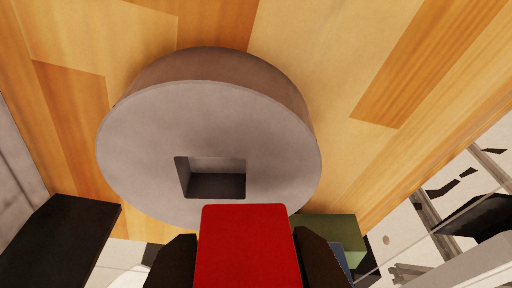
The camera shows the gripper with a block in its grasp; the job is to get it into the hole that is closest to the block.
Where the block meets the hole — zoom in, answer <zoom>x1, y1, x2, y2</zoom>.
<zoom>40, 8, 320, 288</zoom>
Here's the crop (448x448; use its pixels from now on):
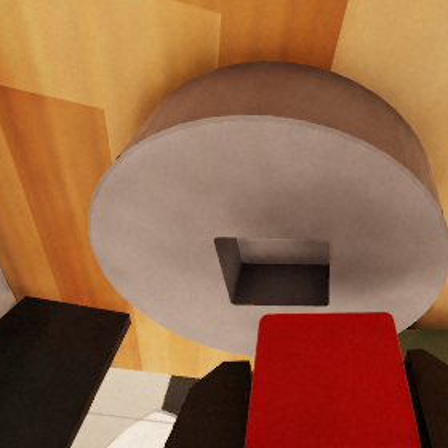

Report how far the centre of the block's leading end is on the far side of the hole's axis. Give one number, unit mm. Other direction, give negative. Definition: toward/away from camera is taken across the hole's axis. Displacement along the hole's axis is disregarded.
-2

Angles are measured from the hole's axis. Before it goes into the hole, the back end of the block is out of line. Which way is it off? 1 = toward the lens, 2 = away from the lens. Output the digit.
1

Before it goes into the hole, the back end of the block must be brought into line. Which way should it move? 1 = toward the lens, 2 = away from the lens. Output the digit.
2

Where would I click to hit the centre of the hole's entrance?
(276, 275)

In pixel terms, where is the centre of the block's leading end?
(325, 346)

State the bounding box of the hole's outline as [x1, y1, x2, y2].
[212, 237, 329, 306]

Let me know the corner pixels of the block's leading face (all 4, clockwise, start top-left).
(259, 311), (393, 308), (377, 374), (268, 378)

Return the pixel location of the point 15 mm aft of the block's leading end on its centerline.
(327, 408)

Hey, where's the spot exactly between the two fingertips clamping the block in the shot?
(327, 380)

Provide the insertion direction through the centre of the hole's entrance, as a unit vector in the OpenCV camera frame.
[0.00, -0.67, 0.74]

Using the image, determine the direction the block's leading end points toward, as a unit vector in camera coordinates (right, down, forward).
[-0.07, -0.65, 0.76]

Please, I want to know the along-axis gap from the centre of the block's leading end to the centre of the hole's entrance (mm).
23

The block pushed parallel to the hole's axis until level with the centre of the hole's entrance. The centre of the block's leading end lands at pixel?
(328, 274)

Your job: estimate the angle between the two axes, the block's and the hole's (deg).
4
